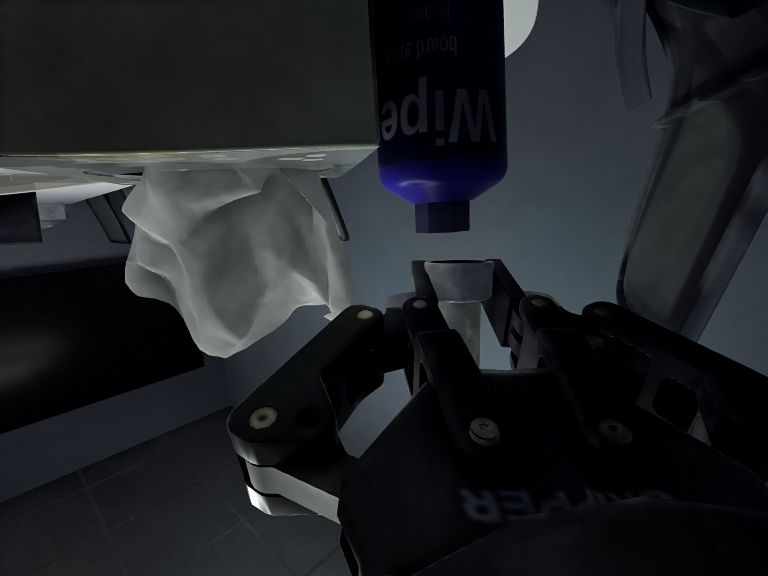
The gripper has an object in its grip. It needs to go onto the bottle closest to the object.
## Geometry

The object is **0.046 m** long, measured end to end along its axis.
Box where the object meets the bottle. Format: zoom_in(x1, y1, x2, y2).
zoom_in(400, 210, 540, 350)
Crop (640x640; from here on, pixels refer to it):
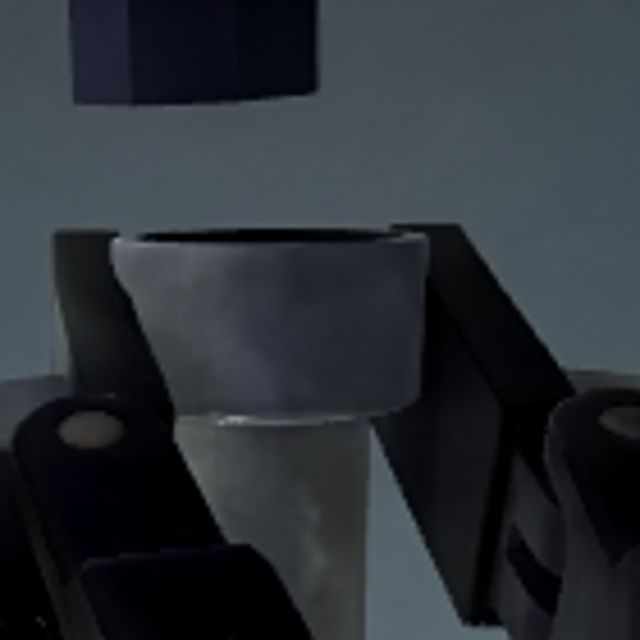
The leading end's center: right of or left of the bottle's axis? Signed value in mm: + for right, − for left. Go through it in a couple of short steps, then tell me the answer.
Leading end at (267, 235), bottle at (198, 95)
Gap along the axis ≈ 13.1 mm
Pushed straight on, it lands at (264, 92)
Its miss has a component of 66.5 px right
Scale that way ≈ 11.19 px/mm
Offset = 66.5 / 11.19 = 5.9 mm
Answer: 5.9
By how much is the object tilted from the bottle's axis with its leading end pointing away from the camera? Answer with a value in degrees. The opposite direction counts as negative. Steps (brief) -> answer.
Leading end at (267, 235)
20 mm back along its center line: (266, 450)
If it were straight, that would be at (271, 445)
The difference has a component of 5.3 px toward the camera
At about 2.84 px/mm, that's 5.3 / 2.84 = 1.9 mm
Its tail end leans asin(1.9 / 20) = 5° that way, so its leading end points away from the camera
Answer: 5
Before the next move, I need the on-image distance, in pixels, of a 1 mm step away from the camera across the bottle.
0.8
